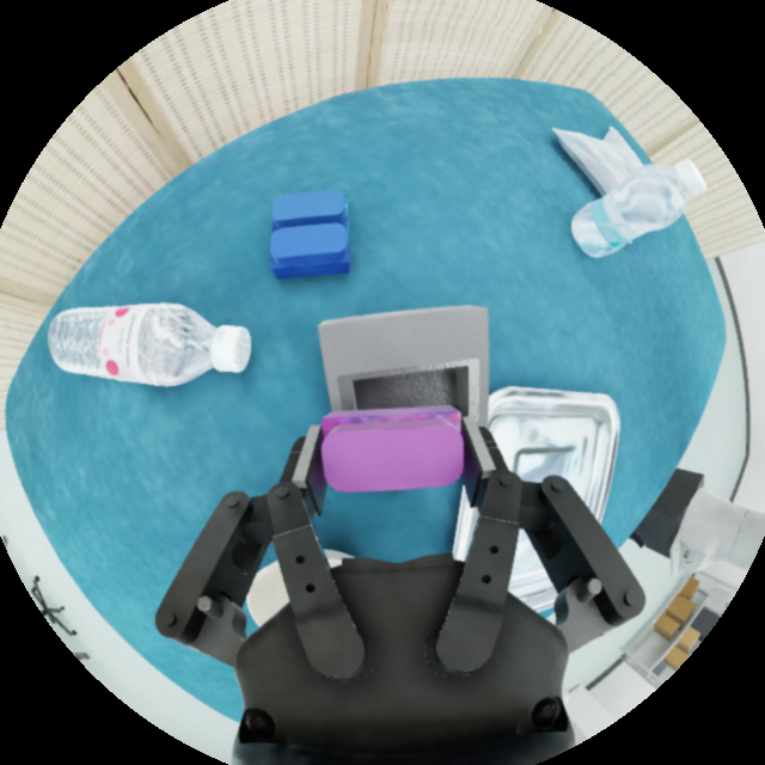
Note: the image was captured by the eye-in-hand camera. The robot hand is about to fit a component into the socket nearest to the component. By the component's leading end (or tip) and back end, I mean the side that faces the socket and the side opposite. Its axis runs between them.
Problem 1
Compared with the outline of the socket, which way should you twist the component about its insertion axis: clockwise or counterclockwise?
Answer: Twist it counterclockwise.
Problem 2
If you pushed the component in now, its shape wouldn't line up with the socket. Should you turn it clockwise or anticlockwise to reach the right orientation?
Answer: Turn it anticlockwise.
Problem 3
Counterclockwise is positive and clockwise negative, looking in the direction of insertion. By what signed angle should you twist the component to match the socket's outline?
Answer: +4°
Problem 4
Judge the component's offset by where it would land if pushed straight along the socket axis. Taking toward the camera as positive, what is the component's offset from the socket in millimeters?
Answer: -9.2 mm
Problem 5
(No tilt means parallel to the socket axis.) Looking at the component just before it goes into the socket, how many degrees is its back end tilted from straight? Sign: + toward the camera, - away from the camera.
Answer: +16°
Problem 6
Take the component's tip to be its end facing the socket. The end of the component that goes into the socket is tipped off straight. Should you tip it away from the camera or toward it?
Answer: toward
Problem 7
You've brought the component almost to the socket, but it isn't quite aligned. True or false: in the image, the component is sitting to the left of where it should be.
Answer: True
